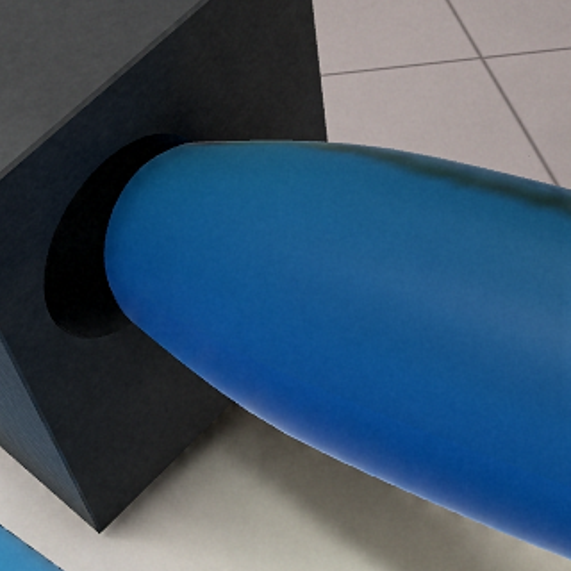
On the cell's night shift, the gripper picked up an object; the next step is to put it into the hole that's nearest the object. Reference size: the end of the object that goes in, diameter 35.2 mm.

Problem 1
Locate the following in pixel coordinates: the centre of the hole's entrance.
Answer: (129, 239)
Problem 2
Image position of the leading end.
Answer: (167, 233)
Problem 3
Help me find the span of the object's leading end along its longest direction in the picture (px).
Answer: 180 px
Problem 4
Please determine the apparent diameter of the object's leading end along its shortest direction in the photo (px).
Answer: 124 px
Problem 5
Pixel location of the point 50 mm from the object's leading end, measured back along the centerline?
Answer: (446, 330)
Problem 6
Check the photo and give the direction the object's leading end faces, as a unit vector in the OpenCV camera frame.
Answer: [-0.58, -0.27, 0.77]
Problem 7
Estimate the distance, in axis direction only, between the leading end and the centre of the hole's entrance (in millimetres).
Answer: 3.4 mm
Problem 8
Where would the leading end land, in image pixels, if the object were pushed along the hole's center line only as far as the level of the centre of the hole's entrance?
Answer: (152, 224)
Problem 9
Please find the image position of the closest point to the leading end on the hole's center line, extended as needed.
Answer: (145, 248)
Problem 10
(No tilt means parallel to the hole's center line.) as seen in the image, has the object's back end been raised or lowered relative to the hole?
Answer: it's been raised.
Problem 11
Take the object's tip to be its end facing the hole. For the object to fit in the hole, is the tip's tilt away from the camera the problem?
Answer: Yes
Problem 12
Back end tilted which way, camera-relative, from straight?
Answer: Toward the camera.
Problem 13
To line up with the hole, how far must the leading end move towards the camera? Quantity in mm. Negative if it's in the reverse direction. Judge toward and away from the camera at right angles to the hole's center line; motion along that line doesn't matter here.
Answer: +3.2
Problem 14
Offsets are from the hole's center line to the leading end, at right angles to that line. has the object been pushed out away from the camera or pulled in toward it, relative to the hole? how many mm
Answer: pushed out away from the camera, 3.2 mm
